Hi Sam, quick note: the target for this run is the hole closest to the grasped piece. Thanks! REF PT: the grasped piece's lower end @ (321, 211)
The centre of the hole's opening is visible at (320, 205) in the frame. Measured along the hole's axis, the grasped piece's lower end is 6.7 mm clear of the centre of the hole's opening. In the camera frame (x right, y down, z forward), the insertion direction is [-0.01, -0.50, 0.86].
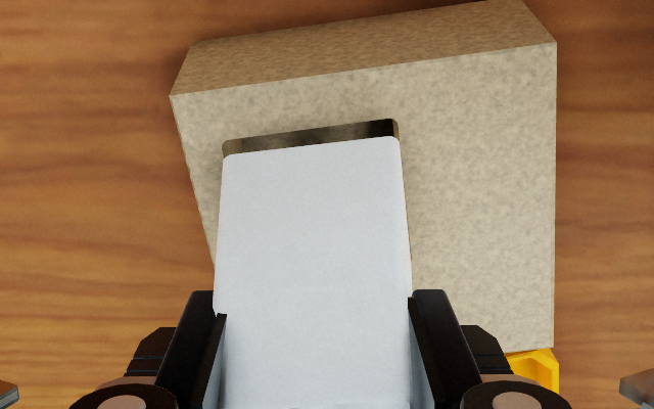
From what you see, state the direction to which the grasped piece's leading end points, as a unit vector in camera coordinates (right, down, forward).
[0.00, -0.62, 0.79]
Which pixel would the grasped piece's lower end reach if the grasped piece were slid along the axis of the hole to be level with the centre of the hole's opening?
(321, 196)
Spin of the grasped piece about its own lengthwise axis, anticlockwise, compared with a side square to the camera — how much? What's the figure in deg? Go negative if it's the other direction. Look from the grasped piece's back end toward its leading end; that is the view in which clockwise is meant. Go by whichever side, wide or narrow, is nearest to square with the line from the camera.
9
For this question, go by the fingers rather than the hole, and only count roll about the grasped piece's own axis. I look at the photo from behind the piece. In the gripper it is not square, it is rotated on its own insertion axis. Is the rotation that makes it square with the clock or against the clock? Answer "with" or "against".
with
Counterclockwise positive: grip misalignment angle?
+8°
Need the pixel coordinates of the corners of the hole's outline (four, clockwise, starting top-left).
(219, 141), (397, 117), (412, 264), (253, 284)
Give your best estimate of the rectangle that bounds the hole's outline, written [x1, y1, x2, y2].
[219, 117, 412, 284]
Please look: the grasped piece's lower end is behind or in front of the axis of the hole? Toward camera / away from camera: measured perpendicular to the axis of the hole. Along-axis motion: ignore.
in front
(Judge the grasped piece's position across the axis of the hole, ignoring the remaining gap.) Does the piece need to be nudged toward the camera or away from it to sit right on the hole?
Away from it
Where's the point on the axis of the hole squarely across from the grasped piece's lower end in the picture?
(320, 221)
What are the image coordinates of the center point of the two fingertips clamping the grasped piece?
(318, 347)
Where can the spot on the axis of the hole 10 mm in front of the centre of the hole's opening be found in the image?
(321, 229)
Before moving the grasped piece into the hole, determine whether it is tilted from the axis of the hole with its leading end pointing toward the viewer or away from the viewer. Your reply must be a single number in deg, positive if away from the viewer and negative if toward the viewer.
-8
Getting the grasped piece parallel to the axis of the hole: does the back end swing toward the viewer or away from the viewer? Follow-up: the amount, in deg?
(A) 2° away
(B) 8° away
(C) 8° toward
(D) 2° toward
C
